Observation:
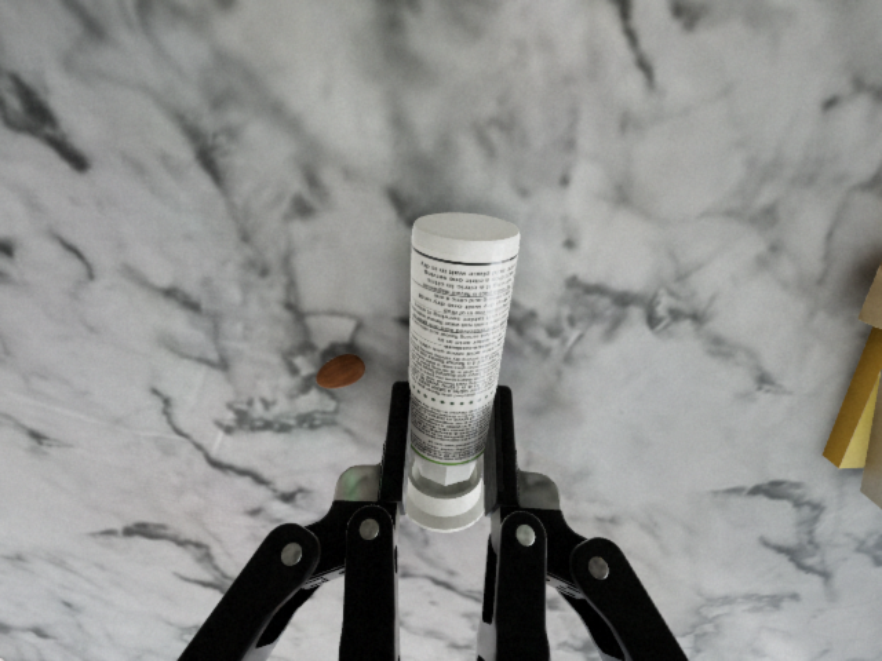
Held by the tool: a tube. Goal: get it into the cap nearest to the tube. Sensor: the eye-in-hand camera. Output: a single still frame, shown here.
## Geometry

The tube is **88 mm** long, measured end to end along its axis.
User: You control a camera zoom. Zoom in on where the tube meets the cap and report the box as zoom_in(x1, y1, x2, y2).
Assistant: zoom_in(280, 200, 630, 550)
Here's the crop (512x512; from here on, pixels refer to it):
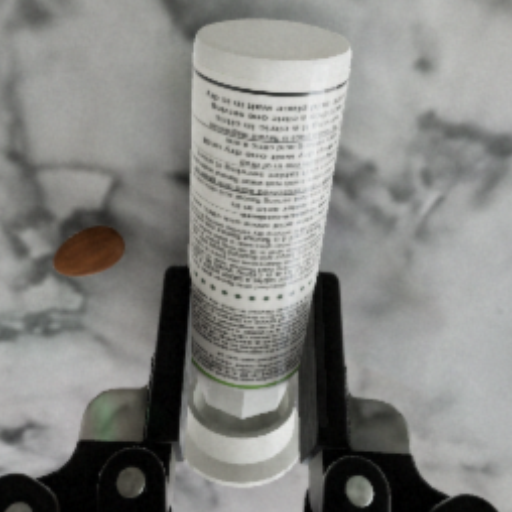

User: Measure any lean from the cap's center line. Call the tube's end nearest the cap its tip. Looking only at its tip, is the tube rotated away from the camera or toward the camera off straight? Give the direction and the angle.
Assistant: Away from the camera, 6°

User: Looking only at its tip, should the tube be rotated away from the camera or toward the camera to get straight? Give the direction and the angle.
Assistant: Toward the camera, 6°

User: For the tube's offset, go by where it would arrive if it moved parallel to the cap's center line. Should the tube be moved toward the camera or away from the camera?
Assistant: away from the camera

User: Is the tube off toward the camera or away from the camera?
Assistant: toward the camera

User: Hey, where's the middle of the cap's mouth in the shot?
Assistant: (241, 395)

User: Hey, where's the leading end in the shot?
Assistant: (242, 380)

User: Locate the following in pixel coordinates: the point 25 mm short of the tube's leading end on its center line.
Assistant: (249, 305)

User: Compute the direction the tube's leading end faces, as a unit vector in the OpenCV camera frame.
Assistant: [-0.06, 0.87, 0.49]

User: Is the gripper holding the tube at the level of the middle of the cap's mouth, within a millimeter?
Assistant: No

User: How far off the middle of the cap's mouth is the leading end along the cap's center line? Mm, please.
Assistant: 7 mm

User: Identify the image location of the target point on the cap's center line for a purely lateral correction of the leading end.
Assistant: (242, 374)

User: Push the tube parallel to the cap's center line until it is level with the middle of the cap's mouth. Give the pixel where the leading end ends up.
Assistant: (241, 401)
